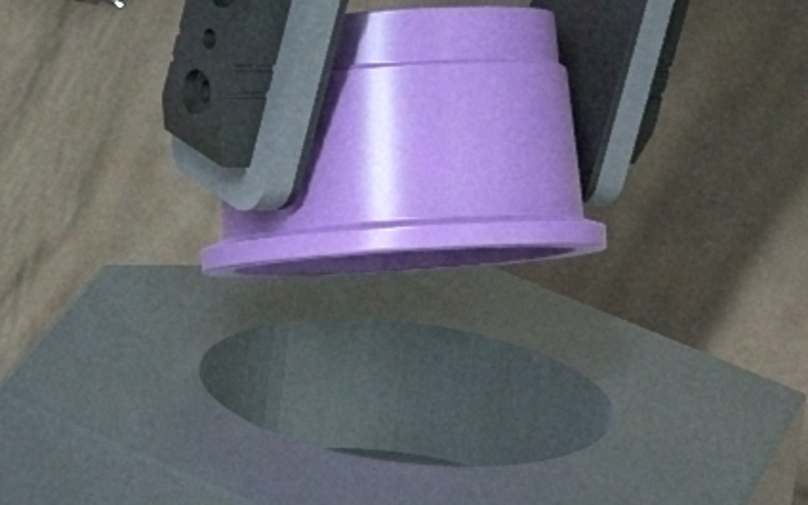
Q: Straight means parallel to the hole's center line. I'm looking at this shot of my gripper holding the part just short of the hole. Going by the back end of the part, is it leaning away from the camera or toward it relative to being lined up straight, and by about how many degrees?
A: Away from the camera, 22°
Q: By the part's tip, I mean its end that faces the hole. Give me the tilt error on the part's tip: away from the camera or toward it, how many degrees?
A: Toward the camera, 22°
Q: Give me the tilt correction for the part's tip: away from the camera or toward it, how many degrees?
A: Away from the camera, 22°
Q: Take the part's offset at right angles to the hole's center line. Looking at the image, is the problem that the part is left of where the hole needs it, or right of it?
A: It's left of it.
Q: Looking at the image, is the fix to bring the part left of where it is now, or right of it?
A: The fix is to bring it right.
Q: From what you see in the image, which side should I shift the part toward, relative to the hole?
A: The right
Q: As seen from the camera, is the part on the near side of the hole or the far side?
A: far
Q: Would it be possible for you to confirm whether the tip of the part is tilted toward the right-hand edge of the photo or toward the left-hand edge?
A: It is tilted toward the right-hand edge.
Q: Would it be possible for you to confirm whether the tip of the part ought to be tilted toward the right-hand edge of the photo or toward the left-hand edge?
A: It ought to be tilted toward the left-hand edge.
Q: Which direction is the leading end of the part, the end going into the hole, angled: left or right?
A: right
